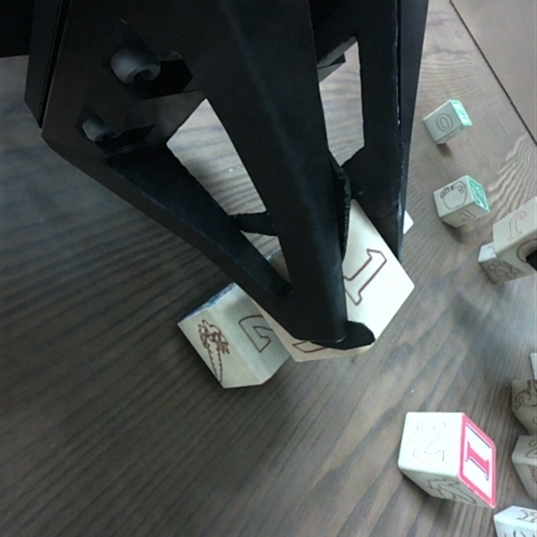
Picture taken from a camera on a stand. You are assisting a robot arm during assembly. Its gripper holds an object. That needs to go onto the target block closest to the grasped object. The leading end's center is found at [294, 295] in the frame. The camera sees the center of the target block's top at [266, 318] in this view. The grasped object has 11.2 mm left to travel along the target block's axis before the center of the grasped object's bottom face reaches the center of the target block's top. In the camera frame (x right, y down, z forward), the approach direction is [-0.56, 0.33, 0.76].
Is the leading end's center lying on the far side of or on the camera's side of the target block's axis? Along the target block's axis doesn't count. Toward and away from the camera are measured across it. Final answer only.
far side
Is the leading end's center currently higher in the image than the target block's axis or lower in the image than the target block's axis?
higher
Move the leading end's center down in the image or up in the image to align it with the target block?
down
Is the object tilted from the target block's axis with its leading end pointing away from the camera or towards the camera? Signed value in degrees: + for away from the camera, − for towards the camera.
4
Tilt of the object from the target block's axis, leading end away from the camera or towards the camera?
away
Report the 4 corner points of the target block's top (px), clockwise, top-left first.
[210, 304], [266, 261], [313, 329], [266, 383]
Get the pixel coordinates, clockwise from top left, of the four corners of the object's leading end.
[235, 280], [294, 237], [343, 307], [293, 362]
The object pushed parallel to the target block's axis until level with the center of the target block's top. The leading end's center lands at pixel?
[274, 303]
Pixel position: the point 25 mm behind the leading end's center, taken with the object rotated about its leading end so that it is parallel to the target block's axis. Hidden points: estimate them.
[352, 270]
